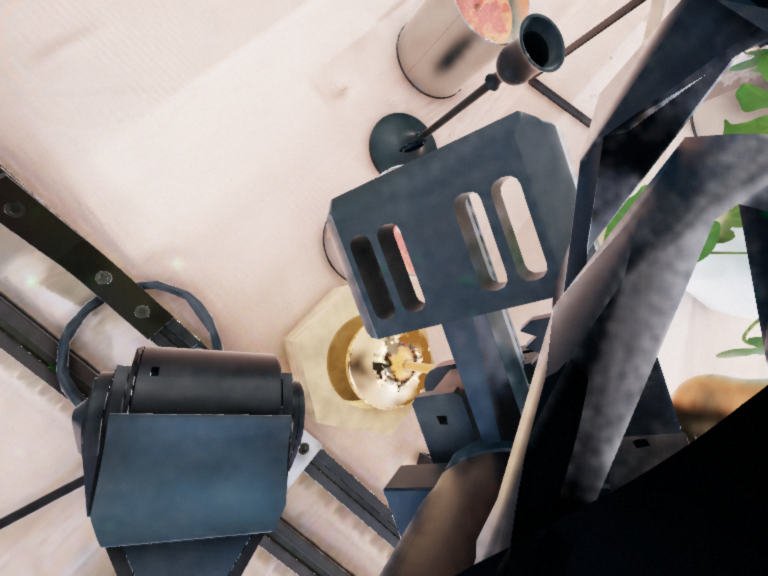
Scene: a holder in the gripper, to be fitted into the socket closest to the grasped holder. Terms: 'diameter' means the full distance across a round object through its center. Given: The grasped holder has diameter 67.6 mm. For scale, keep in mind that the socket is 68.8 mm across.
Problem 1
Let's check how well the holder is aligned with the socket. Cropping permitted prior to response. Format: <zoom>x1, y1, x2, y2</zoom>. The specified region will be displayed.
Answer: <zoom>290, 280, 500, 490</zoom>
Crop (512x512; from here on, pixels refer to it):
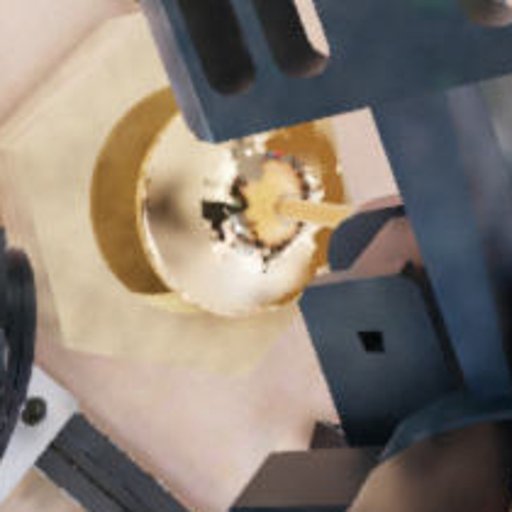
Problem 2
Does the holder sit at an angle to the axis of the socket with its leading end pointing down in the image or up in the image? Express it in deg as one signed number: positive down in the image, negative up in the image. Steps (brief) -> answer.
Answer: Leading end at [241, 200]
50 mm back along its center line: [321, 214]
If it were straight, that would be at [322, 217]
The difference has a component of 3.1 px up in the image
At about 3.89 px/mm, that's 3.1 / 3.89 = 0.8 mm
Its rear end leans asin(0.8 / 50) = 1° that way, so its leading end points down in the image
So: +1
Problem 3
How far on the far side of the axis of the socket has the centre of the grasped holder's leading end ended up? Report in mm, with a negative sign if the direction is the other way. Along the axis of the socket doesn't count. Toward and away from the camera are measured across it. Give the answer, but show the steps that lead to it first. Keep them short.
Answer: Leading end at [241, 200], socket at [200, 195]
Gap along the axis ≈ 0.8 mm
Pushed straight in, it lands at [239, 200]
Its miss has a component of 39.5 px away from the camera
Scale that way ≈ 3.02 px/mm
Offset = 39.5 / 3.02 = 13.1 mm
So: +13.1
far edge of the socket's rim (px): [299, 216]
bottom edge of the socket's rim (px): [176, 312]
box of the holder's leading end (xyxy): [135, 89, 337, 314]
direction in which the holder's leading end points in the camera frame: [-0.41, 0.08, 0.91]
